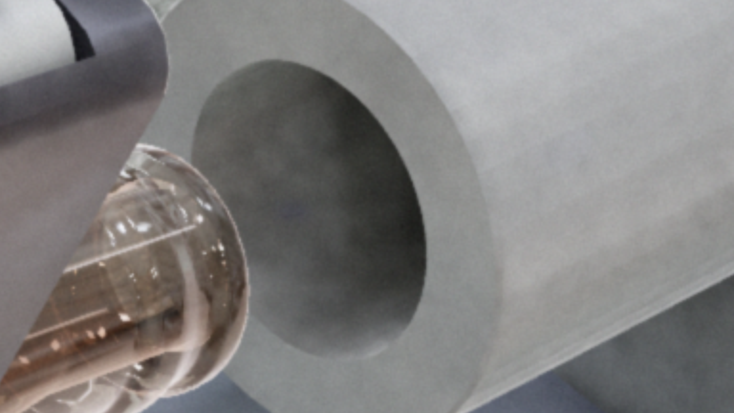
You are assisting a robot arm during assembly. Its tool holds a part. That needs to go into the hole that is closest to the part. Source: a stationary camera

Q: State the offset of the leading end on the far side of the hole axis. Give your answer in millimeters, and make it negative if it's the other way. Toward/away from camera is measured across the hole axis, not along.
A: +3
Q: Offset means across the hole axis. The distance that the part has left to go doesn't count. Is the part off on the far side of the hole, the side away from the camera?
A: Yes
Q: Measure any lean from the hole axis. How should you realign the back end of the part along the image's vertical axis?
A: Tilt it down
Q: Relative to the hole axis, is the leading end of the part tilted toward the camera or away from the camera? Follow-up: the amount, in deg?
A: Away, 3.3°
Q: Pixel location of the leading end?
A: x=164, y=263
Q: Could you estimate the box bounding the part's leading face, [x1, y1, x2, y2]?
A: [74, 141, 256, 385]
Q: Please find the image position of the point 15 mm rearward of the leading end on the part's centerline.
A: x=61, y=298
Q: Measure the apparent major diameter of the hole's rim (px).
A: 316 px
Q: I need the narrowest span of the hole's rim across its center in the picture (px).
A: 212 px
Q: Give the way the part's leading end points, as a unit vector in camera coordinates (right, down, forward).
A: [0.69, -0.22, 0.69]
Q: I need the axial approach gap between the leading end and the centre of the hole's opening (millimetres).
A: 18 mm
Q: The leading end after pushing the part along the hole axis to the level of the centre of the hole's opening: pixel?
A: x=283, y=208
